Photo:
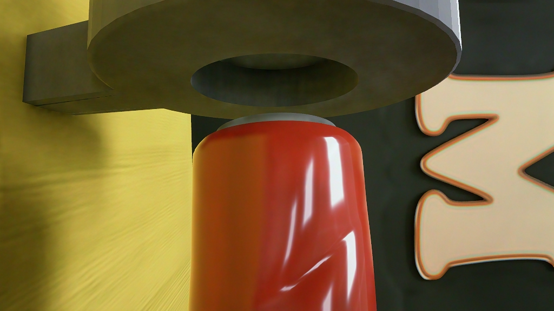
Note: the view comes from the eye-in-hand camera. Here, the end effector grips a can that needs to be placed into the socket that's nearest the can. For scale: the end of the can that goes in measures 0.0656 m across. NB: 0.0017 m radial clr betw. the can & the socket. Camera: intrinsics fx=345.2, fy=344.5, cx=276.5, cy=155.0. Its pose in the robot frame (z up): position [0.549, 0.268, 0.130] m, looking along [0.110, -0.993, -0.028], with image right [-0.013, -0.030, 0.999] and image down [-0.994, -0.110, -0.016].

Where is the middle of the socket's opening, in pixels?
(275, 86)
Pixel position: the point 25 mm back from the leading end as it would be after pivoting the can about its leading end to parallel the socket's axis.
(277, 195)
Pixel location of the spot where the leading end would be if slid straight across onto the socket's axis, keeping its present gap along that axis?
(275, 134)
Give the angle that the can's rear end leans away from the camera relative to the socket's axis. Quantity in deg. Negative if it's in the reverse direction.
-8.2
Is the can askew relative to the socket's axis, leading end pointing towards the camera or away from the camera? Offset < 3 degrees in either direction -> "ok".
away
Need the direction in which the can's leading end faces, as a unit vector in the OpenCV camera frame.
[-0.02, -0.97, 0.25]
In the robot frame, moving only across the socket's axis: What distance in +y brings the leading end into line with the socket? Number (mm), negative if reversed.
-3.4
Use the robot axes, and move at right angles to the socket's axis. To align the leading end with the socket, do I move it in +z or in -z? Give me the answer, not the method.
-z
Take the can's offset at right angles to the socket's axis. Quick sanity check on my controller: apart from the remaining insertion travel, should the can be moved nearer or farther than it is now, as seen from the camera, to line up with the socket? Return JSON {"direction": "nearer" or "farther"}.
{"direction": "farther"}
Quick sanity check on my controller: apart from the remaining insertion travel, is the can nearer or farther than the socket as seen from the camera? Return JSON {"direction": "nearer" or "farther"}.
{"direction": "nearer"}
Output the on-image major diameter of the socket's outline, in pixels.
168
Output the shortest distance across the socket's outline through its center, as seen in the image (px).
53
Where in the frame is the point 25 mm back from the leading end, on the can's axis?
(278, 194)
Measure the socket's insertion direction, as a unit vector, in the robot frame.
[1.00, 0.00, 0.00]
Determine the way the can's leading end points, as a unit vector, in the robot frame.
[0.99, -0.14, -0.01]
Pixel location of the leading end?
(276, 133)
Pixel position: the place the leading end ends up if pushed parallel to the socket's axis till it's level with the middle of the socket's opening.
(276, 83)
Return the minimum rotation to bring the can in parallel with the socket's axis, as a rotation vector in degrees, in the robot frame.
[0, -1, 8]
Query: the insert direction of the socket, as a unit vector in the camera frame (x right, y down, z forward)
[-0.01, -0.99, 0.11]
